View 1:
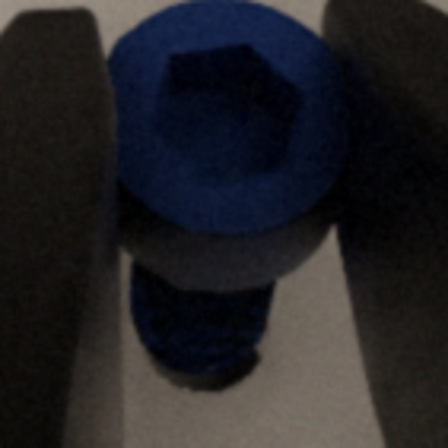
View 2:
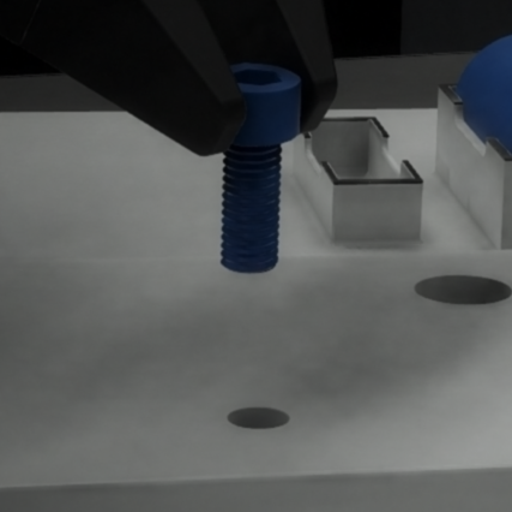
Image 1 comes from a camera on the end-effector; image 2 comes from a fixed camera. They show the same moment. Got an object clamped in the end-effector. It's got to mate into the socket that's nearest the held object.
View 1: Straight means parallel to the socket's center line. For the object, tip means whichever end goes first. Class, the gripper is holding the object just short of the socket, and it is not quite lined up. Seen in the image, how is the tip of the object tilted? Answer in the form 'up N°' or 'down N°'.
down 5.3°
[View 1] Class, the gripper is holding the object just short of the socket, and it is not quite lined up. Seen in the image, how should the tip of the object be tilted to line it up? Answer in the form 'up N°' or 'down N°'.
up 5.3°
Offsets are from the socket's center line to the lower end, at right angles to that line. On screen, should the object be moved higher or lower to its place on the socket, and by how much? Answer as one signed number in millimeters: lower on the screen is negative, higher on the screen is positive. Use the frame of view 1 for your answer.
+4 mm
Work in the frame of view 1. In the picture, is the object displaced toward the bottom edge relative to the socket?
Yes
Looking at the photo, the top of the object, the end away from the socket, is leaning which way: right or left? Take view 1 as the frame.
right
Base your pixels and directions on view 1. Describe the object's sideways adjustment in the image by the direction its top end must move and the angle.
Left, 2.7°
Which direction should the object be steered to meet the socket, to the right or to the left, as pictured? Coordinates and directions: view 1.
It should be steered to the right.
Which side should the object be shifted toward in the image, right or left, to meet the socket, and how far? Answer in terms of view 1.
Right, 1 mm
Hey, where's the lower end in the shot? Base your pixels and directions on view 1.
(198, 307)
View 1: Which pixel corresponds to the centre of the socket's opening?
(203, 326)
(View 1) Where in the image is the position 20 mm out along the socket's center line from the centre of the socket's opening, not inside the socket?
(205, 248)
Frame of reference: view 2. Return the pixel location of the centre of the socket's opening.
(258, 417)
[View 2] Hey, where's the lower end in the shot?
(249, 263)
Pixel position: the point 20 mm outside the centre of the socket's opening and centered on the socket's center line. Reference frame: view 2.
(261, 286)
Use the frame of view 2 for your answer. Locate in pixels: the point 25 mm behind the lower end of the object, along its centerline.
(254, 100)
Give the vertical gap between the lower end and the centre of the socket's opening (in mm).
22 mm
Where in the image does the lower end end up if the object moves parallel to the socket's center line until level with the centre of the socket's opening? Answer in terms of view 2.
(246, 407)
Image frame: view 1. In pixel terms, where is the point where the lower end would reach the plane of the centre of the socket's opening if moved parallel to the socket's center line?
(196, 388)
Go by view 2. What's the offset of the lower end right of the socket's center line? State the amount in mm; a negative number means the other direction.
-2
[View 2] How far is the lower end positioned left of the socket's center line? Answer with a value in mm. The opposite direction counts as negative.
2
